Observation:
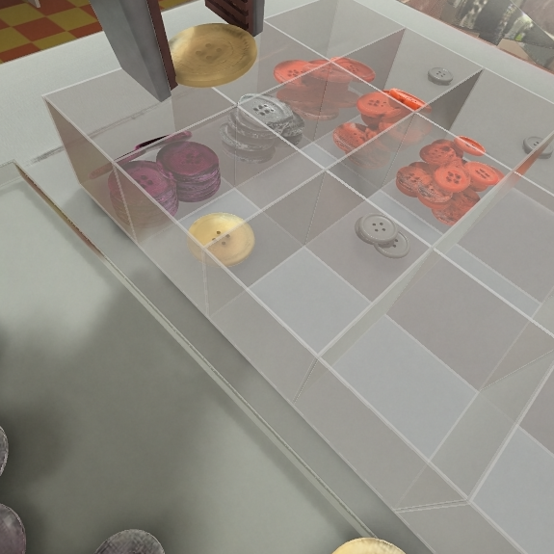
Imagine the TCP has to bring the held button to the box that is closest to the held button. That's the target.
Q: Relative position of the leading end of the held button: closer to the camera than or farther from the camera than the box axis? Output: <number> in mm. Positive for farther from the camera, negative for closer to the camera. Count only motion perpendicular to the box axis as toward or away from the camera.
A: 16.1
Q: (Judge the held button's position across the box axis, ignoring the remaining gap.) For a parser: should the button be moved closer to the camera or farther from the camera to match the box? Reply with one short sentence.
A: It should be moved closer to the camera.
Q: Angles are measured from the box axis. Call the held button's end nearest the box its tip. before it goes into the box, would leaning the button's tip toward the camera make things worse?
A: no
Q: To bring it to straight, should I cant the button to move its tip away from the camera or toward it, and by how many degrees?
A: Tip toward the camera, 4°
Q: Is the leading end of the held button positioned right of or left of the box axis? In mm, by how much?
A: left, 3.4 mm
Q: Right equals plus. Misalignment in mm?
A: -3.4 mm
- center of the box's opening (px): [222, 165]
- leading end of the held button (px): [210, 59]
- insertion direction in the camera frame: [-0.10, 0.53, 0.84]
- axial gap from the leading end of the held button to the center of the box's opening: 27.6 mm
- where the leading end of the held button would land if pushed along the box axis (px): [212, 136]
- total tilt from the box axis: 10°
